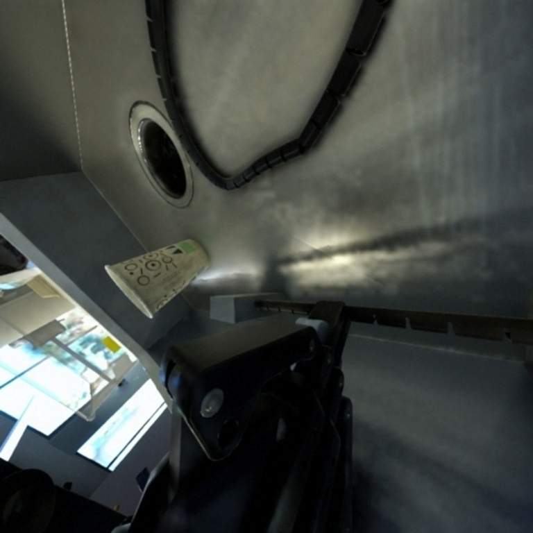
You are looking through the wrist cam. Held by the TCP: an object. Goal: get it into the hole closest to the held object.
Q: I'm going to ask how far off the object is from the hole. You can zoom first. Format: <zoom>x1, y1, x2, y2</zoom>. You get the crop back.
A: <zoom>210, 250, 310, 350</zoom>
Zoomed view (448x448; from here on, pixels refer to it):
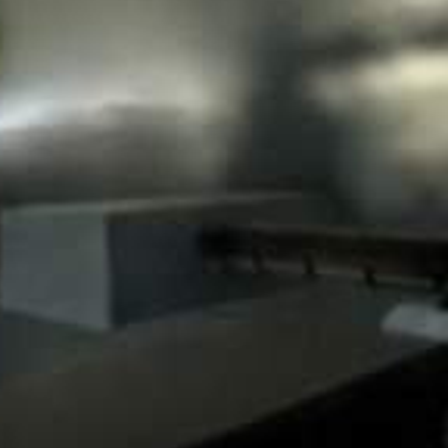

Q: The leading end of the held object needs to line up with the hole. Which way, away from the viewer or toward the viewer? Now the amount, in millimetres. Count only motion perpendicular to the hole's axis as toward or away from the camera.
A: 3.0 mm toward

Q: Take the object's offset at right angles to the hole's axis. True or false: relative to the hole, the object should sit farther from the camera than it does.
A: False

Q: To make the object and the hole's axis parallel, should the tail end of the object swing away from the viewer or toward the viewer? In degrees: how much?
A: 1.0° away
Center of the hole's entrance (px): (214, 244)
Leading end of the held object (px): (226, 244)
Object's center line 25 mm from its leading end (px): (303, 252)
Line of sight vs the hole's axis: 43.2°
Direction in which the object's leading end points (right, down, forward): [-0.71, 0.10, 0.70]
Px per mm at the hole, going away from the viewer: 3.0
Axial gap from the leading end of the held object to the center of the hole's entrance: 1.1 mm
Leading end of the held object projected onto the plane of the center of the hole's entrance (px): (223, 244)
